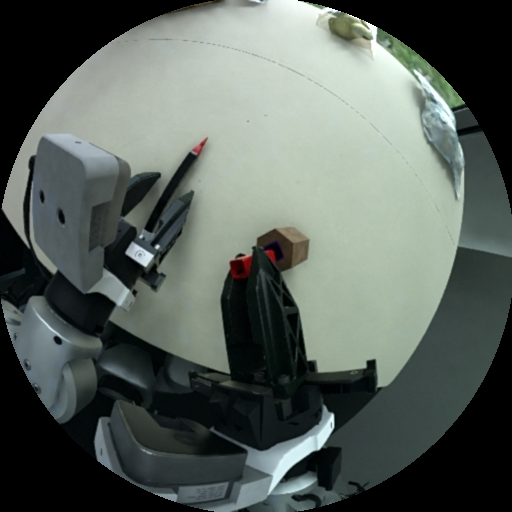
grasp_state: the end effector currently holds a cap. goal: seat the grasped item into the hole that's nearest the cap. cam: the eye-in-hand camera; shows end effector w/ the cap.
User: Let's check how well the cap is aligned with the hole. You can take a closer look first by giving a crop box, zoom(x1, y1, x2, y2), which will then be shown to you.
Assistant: zoom(200, 210, 300, 310)
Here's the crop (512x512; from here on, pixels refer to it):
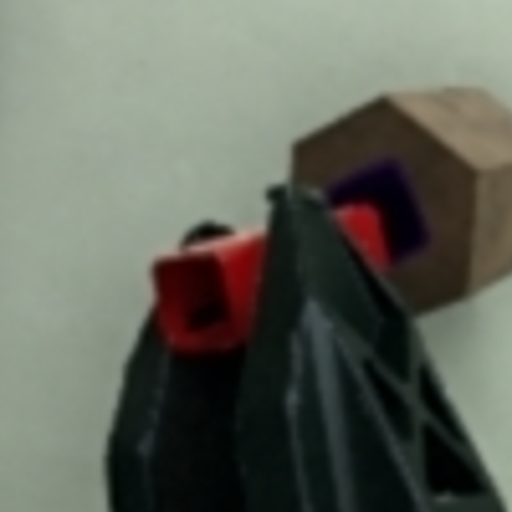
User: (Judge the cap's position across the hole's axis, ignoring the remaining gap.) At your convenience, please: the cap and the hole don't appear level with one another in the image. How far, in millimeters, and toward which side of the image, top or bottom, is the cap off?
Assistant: Toward the bottom, 2.6 mm
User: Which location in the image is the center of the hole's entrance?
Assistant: [375, 217]
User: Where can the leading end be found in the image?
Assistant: [354, 243]
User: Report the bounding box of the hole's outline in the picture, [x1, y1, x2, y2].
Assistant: [326, 161, 427, 271]
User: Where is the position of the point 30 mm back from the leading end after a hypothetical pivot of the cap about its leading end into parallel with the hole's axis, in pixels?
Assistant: [218, 288]
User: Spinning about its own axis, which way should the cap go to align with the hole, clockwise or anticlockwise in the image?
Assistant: It should go anticlockwise.
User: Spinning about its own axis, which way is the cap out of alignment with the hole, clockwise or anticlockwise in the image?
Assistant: It's out clockwise.
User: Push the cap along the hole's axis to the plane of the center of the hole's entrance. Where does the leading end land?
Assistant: [379, 235]
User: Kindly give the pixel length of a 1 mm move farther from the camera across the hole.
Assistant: 6.0
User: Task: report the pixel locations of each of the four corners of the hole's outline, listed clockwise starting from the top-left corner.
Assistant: [326, 193], [393, 161], [427, 242], [358, 271]
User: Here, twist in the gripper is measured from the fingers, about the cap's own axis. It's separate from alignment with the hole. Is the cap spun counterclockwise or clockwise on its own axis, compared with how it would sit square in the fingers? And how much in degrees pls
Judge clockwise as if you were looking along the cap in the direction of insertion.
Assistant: clockwise, 13°
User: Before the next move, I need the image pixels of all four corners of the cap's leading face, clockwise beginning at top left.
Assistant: [317, 212], [379, 202], [393, 275], [331, 282]
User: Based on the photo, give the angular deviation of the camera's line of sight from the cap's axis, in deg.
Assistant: 32°
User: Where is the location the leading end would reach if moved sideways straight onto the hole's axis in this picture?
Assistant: [350, 225]
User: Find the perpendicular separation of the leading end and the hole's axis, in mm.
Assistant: 2.6 mm
